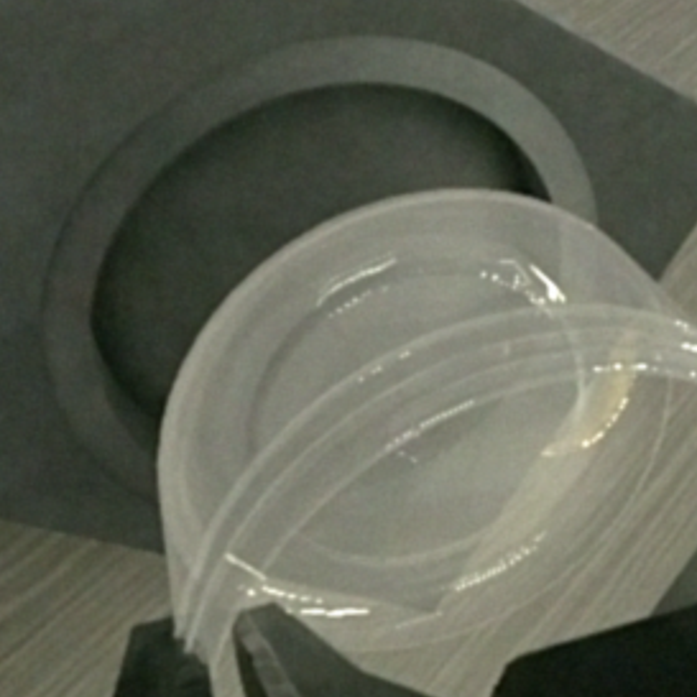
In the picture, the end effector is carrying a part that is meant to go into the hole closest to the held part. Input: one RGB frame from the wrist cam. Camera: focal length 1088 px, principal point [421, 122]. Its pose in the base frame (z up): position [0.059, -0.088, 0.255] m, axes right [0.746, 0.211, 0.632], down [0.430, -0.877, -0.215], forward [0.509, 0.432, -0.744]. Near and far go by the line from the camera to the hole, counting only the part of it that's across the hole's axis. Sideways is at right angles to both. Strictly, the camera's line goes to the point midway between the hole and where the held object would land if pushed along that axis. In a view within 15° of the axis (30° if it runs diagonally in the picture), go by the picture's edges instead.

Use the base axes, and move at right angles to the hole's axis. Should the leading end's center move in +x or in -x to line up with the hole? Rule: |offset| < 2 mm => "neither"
-x
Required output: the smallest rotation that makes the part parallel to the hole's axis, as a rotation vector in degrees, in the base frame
[2, 2, 2]
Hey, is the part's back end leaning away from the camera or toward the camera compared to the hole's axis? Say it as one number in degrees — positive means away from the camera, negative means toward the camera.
-3
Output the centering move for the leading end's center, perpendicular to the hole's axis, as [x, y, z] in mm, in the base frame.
[-9.9, 1.4, 0.7]
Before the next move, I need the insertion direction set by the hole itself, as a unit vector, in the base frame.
[0.04, 0.65, -0.76]
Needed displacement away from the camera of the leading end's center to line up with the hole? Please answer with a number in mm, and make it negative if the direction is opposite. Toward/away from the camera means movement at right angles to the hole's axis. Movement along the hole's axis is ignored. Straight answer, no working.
-9.2
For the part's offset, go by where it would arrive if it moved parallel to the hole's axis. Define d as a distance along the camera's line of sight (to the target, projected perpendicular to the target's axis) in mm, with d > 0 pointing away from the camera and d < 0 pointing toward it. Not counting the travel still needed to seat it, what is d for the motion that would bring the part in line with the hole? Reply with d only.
-9.2
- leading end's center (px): [419, 410]
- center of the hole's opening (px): [341, 307]
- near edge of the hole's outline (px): [243, 110]
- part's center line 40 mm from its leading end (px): [510, 594]
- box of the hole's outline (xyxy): [91, 83, 560, 500]
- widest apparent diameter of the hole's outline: 489 px
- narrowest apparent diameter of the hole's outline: 395 px
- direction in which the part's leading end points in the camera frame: [-0.29, -0.34, 0.89]
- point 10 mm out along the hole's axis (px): [356, 339]
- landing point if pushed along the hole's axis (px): [380, 334]
